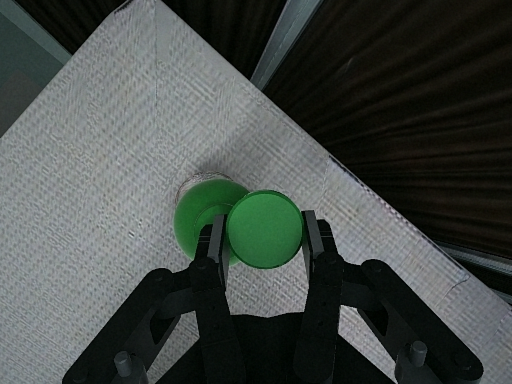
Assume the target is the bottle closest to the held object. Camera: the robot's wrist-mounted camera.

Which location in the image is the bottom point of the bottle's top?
(222, 260)
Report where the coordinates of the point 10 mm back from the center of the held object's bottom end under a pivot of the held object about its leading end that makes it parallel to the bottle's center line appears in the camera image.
(268, 228)
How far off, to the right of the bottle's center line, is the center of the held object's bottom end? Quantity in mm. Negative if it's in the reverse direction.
22
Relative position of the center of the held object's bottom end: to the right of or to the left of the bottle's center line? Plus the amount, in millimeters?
22 mm right
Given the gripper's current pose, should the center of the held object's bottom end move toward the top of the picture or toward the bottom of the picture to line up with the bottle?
down
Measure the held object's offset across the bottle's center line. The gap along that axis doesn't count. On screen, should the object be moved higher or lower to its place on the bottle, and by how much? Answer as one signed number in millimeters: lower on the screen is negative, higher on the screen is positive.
-7 mm
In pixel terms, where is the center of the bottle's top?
(222, 232)
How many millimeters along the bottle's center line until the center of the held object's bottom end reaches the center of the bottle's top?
Can't tell exactly when looking along the axis: roughly 10 to 35 mm. A look from the side would help.
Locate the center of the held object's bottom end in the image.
(265, 225)
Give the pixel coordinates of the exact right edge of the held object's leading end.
(301, 226)
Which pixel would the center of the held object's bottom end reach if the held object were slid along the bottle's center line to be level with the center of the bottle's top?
(258, 221)
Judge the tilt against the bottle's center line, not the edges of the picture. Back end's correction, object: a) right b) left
a
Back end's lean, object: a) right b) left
b
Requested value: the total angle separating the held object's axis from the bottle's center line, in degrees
10
